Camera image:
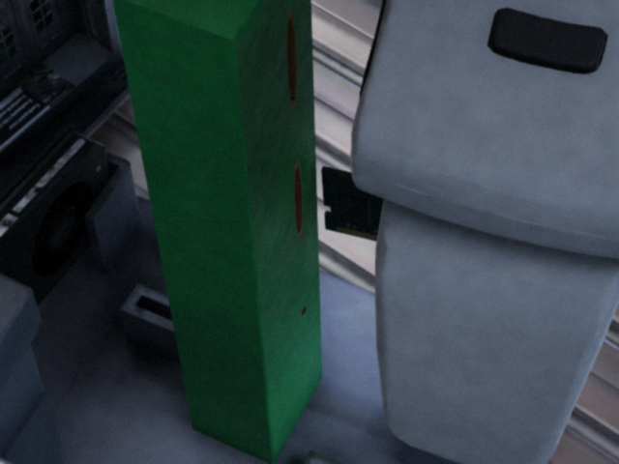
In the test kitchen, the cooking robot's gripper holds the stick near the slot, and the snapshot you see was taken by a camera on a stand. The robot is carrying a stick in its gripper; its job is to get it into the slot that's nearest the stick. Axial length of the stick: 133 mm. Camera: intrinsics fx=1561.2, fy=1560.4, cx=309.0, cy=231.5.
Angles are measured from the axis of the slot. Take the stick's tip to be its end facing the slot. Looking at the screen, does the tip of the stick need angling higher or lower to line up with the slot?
Higher
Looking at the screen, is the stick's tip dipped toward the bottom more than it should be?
Yes
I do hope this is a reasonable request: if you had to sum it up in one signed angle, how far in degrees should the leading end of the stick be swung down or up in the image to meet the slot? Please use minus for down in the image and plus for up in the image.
+8°
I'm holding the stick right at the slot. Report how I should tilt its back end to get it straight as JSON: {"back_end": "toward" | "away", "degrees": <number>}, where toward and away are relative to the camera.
{"back_end": "toward", "degrees": 2}
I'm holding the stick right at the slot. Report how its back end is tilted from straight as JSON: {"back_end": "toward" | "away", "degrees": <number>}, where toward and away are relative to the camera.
{"back_end": "away", "degrees": 2}
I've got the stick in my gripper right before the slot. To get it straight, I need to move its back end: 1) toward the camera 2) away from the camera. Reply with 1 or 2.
1
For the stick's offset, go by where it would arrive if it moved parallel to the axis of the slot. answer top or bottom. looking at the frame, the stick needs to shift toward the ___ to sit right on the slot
bottom
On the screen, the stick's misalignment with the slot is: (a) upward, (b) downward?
(a) upward
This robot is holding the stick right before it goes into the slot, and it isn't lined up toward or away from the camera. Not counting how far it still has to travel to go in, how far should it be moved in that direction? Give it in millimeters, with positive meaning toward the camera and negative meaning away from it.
+14.5 mm
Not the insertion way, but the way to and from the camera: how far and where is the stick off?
14.5 mm too far from the camera
